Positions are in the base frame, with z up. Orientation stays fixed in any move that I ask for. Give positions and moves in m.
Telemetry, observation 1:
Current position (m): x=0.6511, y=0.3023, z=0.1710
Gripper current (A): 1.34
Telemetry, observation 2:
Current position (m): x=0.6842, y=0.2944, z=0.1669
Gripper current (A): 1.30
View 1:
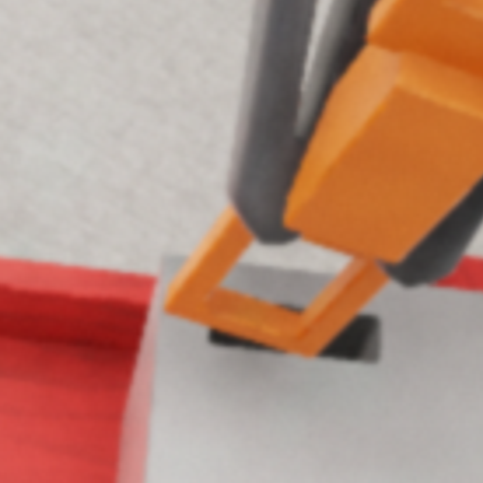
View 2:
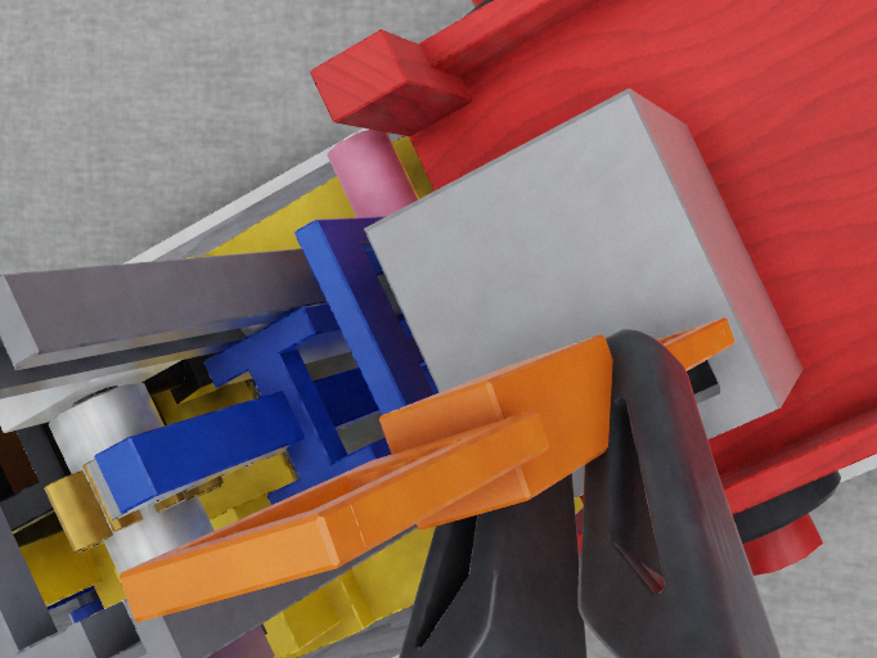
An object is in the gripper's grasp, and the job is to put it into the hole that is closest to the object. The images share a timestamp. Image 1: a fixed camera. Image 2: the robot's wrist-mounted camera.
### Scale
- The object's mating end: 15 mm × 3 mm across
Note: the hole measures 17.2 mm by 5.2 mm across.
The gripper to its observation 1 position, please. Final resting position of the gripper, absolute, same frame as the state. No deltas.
x=0.6511, y=0.3023, z=0.1710

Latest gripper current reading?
1.30 A

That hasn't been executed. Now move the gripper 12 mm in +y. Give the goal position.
x=0.6842, y=0.3064, z=0.1669
